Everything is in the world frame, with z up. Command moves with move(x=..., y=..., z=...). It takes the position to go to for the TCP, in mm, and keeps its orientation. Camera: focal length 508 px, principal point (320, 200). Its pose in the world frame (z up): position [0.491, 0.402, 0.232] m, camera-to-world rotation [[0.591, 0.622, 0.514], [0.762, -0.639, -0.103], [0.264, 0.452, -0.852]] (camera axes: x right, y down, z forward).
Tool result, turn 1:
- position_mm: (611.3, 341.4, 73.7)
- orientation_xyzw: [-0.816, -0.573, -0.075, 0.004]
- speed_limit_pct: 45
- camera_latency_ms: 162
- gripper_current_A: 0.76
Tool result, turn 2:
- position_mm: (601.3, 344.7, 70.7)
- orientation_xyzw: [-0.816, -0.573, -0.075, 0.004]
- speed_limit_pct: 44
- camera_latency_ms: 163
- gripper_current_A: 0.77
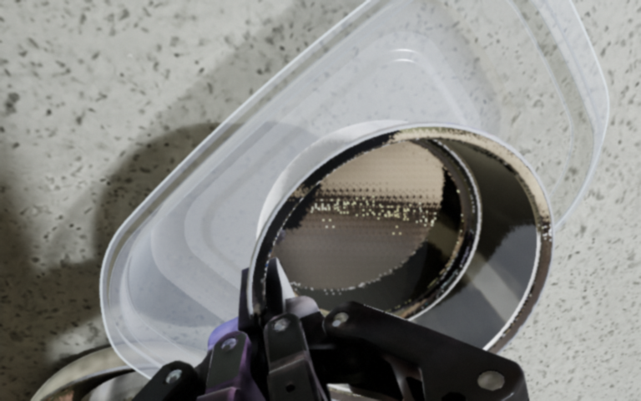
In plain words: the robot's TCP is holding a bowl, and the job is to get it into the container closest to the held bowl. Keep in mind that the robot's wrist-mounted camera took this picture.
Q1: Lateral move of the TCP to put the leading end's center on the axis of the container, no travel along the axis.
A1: move(x=609.8, y=344.0, z=70.7)

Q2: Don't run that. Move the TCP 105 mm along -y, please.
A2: move(x=601.3, y=239.7, z=70.7)
